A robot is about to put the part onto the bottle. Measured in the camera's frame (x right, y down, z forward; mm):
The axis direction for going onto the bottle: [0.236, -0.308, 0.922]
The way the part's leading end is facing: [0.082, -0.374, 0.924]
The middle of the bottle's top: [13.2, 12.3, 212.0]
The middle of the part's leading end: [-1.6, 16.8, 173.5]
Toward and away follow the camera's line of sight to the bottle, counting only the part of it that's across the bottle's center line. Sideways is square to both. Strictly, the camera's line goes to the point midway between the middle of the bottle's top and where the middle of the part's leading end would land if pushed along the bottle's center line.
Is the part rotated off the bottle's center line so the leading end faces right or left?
Left

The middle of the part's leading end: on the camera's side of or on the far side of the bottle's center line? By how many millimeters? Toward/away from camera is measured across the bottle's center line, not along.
Camera's side, 4.8 mm

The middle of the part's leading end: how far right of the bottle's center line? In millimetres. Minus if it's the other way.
-8.3
